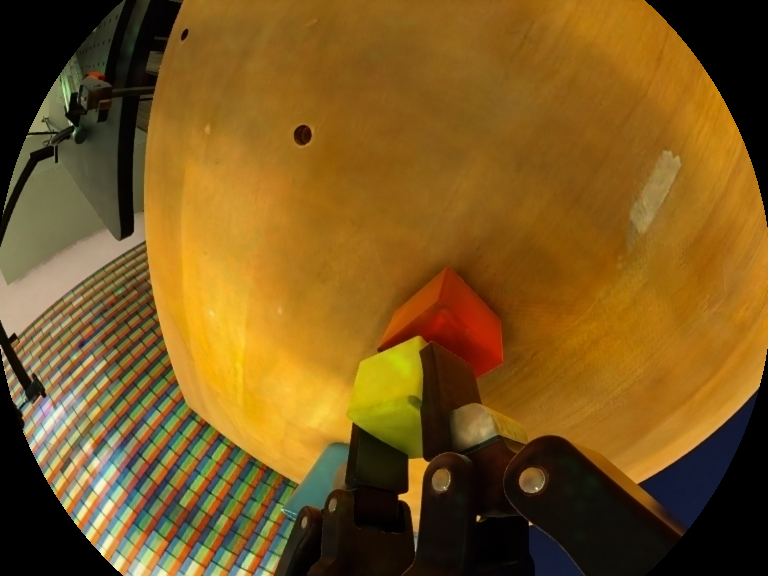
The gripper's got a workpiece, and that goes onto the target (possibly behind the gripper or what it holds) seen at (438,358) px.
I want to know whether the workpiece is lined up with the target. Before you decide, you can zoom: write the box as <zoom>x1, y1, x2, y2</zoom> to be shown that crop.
<zoom>290, 180, 570, 460</zoom>
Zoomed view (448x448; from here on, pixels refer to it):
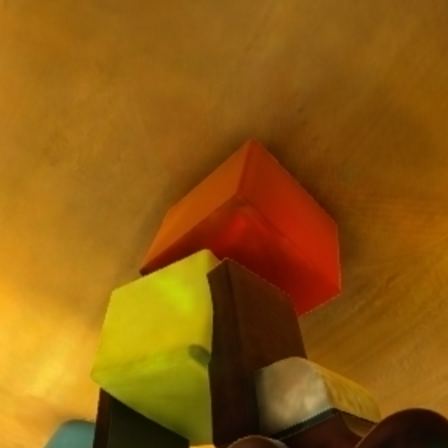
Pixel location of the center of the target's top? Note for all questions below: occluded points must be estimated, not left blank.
(237, 285)
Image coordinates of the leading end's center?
(200, 311)
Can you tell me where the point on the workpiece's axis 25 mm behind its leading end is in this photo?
(181, 398)
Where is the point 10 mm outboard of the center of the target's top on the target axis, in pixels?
(231, 315)
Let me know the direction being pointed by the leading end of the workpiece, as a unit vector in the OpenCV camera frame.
[0.23, -0.49, 0.84]
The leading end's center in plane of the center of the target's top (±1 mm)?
no
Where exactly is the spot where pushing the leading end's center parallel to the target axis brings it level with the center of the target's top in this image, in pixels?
(204, 297)
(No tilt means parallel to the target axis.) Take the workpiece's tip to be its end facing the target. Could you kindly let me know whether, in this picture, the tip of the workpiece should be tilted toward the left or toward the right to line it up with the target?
The tip should be tilted toward the right.
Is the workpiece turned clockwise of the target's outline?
Yes.
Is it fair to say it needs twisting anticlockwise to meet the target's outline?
Yes
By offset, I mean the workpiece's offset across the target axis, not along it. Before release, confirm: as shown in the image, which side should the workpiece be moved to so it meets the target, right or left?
Right
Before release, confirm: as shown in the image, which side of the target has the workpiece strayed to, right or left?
Left
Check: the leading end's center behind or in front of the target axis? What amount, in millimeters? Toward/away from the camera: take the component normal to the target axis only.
behind, 7 mm
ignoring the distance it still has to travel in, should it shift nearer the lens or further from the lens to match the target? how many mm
nearer the lens, 7 mm
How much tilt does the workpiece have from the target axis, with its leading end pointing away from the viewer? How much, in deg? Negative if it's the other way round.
-1
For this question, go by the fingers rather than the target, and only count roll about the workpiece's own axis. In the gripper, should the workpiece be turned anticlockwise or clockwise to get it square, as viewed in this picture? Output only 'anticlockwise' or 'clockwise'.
anticlockwise
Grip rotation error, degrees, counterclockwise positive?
-8°
